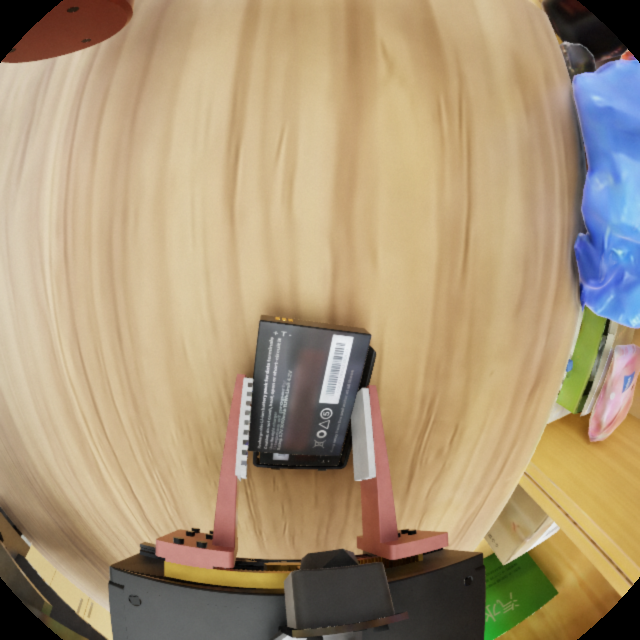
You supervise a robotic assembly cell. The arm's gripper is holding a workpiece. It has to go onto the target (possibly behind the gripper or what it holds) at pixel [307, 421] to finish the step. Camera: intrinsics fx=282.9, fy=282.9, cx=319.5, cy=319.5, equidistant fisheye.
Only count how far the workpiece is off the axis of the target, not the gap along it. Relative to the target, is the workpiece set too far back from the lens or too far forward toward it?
Too far forward toward the lens, 23 mm.
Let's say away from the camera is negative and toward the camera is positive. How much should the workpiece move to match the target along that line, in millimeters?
-23 mm
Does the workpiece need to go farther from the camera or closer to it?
Farther from the camera, by 23 mm.
